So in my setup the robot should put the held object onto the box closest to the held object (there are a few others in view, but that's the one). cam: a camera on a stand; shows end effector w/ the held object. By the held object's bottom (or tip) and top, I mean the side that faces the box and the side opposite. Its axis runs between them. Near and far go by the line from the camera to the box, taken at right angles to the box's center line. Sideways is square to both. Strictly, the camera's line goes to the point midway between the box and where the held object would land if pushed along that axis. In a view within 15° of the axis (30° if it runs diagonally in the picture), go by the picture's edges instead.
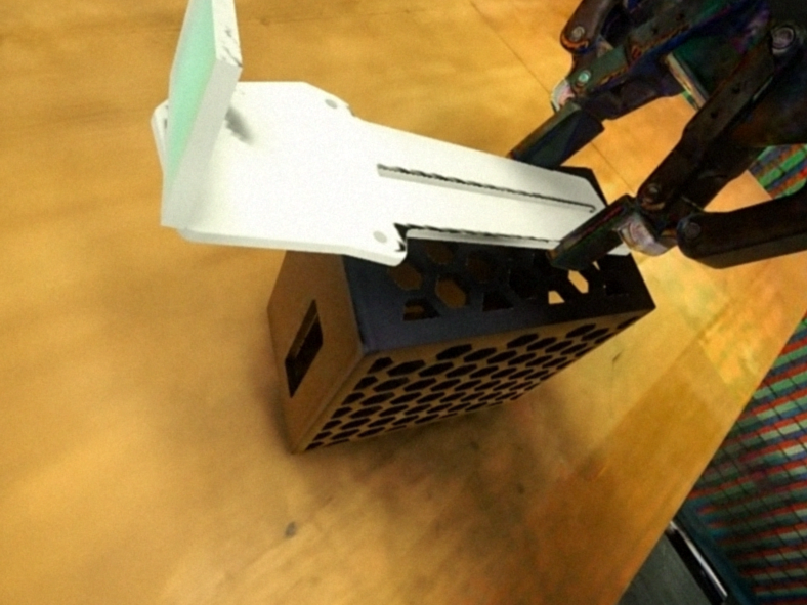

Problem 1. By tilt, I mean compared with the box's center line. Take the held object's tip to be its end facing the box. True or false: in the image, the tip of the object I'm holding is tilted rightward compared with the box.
False

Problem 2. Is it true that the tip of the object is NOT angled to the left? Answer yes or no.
no

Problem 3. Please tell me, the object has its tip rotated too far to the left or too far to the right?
Too far to the left.

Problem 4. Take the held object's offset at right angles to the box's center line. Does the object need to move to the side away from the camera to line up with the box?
Yes

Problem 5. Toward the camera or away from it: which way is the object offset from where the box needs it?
Toward

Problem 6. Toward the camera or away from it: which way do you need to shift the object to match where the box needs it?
Away

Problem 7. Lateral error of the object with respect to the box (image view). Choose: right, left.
Left

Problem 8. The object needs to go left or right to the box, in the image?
Right

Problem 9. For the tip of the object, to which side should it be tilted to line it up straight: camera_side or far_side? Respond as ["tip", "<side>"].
["tip", "far_side"]

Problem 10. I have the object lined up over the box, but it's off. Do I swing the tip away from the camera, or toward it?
Away from the camera.

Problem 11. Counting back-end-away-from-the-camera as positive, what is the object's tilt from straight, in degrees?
14.0 degrees
